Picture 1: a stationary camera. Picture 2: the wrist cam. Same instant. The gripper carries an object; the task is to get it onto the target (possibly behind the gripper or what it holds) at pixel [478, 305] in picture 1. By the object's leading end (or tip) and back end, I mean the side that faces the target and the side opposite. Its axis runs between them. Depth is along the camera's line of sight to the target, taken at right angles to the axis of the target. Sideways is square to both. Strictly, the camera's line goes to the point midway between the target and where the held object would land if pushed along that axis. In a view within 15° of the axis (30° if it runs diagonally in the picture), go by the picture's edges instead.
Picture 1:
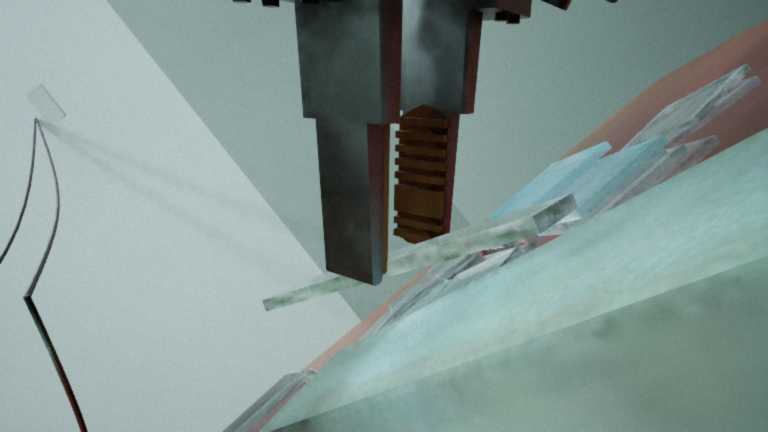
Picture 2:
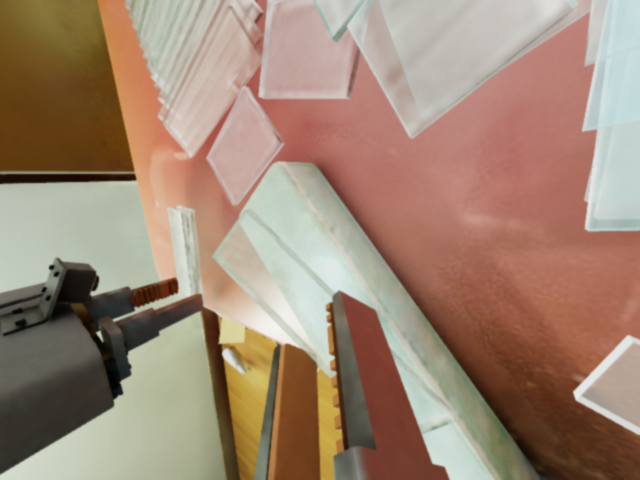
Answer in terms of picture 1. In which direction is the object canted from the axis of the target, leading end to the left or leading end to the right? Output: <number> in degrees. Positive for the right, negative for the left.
-18
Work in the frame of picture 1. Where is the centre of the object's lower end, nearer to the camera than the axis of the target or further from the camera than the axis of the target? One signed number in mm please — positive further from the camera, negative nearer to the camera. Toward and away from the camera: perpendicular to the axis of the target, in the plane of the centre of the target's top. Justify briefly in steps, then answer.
Picture 1: leading end at [397, 267], target at [478, 305]
Picture 2: leading end at [325, 325], target at [364, 367]
Let g be the gap along the axis, d the offset away from picture 1's camera, and s the offset to the right in picture 1
s ≈ -9.8 mm
In picture 1 it looks 21.7 mm out along the axis: 0.97 g + 0.24 d + 0.01 s = 21.7
In picture 2 it looks -1.6 mm out along the axis: 0.74 g - 0.62 d - 0.25 s = -1.6
Solving: g = 16.1 mm, d = 25.7 mm
=> 25.7
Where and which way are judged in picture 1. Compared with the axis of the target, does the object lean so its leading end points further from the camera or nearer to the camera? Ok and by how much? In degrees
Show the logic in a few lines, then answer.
If it were straight, the object would be seen about 85° from end-on
It's seen about 84° from end-on
Its back end leans 85 - 84 = 1° nearer to the camera, so its leading end points further from the camera
=> 1 degree further
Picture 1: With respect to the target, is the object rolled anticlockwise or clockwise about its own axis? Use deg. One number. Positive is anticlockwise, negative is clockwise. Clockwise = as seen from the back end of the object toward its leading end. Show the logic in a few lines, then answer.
Across its leading end, its midline runs from [294, 298] to [560, 219]
Matched to the target, that would run from [305, 293] to [552, 224]
So it's rolled about 6° anticlockwise
=> 6
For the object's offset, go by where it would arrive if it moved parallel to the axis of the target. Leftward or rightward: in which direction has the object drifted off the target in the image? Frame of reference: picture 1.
Leftward
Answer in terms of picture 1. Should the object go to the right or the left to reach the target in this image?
The right
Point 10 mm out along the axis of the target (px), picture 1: [450, 271]
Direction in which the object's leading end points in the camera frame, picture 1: [0.36, 0.93, -0.01]
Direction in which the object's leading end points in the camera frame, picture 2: [0.32, -0.27, 0.91]
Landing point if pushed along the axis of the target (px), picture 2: [347, 306]
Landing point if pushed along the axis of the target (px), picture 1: [433, 312]
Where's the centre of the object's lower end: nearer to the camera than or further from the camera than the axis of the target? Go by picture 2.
Nearer
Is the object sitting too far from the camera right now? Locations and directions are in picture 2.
No
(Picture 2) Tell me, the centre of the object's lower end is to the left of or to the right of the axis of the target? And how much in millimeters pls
20.9 mm left
